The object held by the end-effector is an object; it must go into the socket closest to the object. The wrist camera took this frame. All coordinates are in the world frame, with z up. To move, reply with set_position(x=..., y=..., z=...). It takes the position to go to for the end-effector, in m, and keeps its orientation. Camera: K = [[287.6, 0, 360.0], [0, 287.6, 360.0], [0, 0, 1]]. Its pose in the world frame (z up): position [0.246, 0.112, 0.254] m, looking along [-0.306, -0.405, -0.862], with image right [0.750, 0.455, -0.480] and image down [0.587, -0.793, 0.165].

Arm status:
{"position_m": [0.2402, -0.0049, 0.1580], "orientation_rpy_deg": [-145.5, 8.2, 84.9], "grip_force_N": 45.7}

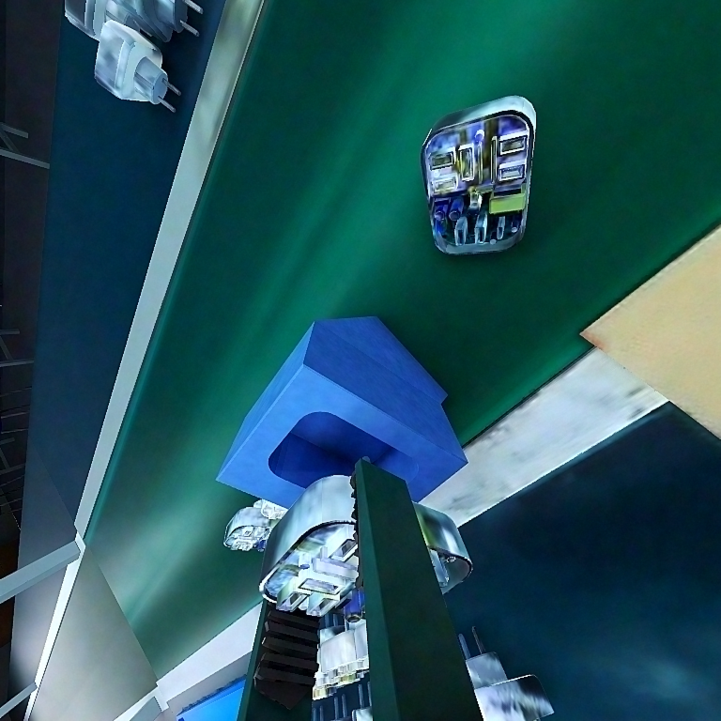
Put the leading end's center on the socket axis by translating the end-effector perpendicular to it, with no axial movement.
set_position(x=0.2356, y=-0.0083, z=0.1613)

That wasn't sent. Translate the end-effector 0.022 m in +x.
set_position(x=0.2622, y=-0.0049, z=0.1580)
